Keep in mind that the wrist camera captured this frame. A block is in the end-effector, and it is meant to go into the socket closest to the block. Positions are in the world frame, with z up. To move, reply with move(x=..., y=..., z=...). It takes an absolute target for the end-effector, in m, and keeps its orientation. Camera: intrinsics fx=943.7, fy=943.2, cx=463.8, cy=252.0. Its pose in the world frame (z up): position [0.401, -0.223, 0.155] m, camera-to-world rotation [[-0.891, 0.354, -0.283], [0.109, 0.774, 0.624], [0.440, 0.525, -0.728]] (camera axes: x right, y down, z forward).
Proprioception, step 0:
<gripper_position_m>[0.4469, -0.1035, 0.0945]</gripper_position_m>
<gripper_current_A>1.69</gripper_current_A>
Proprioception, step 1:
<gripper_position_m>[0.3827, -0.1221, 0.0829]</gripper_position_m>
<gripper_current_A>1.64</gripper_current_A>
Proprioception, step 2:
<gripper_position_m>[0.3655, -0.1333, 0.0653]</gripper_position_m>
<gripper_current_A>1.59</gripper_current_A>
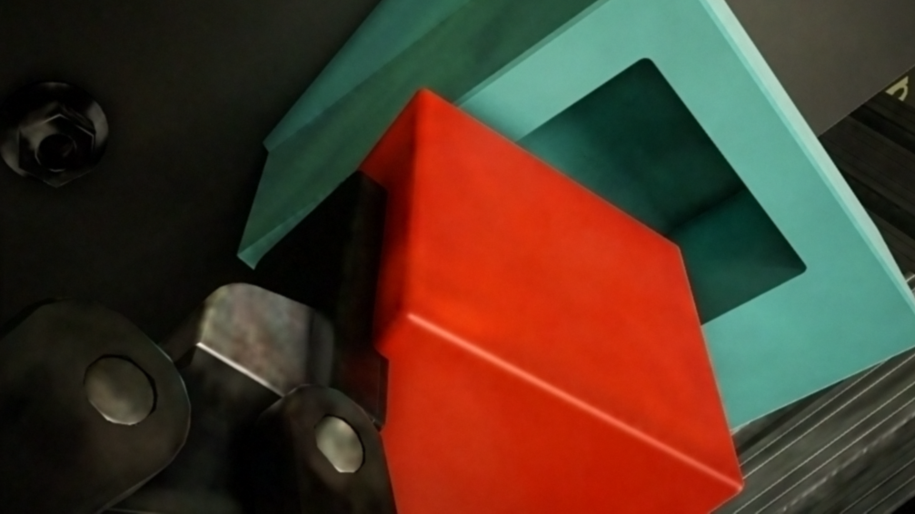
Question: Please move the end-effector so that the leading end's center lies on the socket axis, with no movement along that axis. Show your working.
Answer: Now at [0.3655, -0.1333, 0.0653]
Move by [-0.0187, 0.0020, 0.0095]
x: 0.3655 - 0.0187 = 0.3468
y: -0.1333 + 0.0020 = -0.1313
z: 0.0653 + 0.0095 = 0.0748
=> move(x=0.3468, y=-0.1313, z=0.0748)
